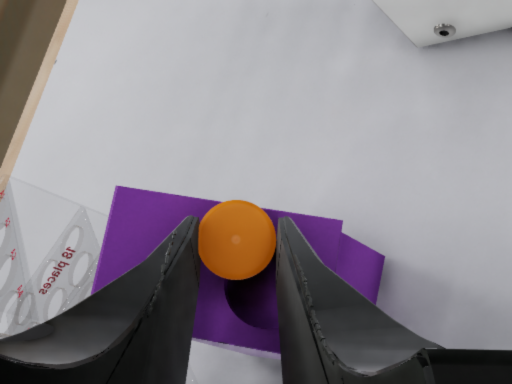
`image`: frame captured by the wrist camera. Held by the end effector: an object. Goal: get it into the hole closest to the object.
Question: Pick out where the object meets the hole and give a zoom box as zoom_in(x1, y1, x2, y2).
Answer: zoom_in(140, 90, 420, 370)
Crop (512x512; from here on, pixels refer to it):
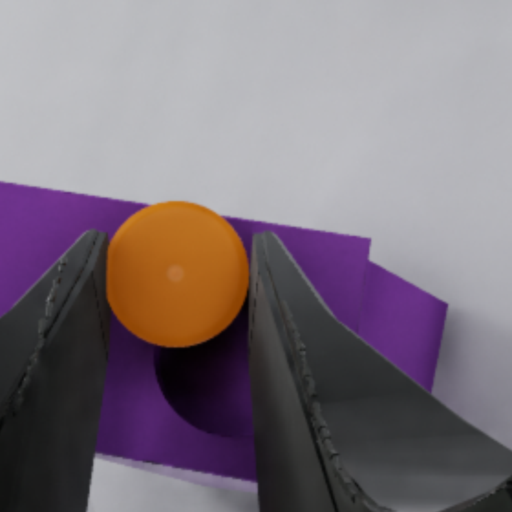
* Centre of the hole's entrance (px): (232, 355)
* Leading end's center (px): (179, 275)
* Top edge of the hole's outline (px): (231, 276)
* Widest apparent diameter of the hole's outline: 160 px
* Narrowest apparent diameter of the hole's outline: 157 px
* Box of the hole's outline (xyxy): [153, 277, 311, 436]
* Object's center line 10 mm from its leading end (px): (175, 273)
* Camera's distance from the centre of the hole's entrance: 15.6 cm
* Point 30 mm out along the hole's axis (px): (216, 340)
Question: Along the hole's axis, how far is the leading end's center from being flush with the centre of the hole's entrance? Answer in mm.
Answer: Hard to tell when looking along the axis: about 0 to 13 mm. A side view would help.
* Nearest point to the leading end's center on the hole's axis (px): (231, 354)
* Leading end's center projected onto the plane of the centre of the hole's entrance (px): (180, 277)
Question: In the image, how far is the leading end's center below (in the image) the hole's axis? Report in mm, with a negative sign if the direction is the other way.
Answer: -11.8
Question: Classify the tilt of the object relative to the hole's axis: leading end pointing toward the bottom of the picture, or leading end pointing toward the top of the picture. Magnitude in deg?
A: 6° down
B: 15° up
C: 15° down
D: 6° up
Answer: D
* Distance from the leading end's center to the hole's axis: 14.2 mm
